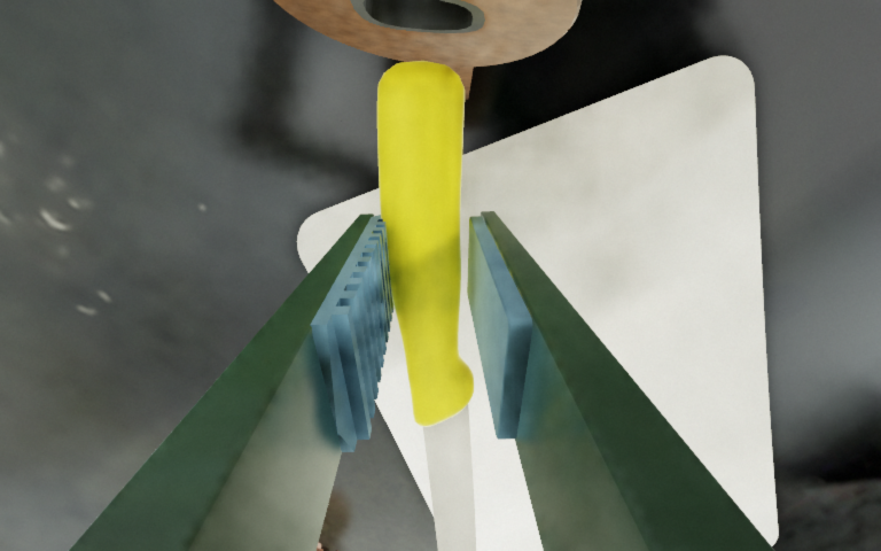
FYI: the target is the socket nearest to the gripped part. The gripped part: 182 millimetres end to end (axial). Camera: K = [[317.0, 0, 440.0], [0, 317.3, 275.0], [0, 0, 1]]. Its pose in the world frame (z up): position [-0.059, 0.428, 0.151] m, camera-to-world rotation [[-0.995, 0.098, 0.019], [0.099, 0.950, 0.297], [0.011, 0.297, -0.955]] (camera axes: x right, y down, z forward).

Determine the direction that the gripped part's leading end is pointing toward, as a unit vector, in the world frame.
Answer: [-0.05, -1.00, -0.03]

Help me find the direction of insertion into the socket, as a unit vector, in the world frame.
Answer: [-0.20, -0.98, 0.00]

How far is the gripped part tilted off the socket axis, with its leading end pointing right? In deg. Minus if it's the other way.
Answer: -9

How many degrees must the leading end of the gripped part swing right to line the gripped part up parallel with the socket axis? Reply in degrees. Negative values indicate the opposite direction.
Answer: 9

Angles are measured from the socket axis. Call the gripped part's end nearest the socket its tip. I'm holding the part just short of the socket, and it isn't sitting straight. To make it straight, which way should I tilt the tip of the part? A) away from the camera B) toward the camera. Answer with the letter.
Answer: B

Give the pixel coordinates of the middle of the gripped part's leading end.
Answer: (416, 61)

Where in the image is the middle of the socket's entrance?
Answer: (418, 14)

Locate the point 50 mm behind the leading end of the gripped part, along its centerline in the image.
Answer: (429, 281)

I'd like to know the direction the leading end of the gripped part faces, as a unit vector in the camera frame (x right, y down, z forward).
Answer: [-0.05, -0.96, -0.27]

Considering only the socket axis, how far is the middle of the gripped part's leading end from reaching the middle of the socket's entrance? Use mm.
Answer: 8.3 mm

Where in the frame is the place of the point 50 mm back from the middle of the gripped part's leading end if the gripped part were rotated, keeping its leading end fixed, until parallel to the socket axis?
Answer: (400, 279)

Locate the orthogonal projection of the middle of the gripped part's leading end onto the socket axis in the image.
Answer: (415, 60)

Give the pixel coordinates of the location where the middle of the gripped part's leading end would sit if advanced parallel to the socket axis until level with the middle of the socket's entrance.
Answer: (419, 15)
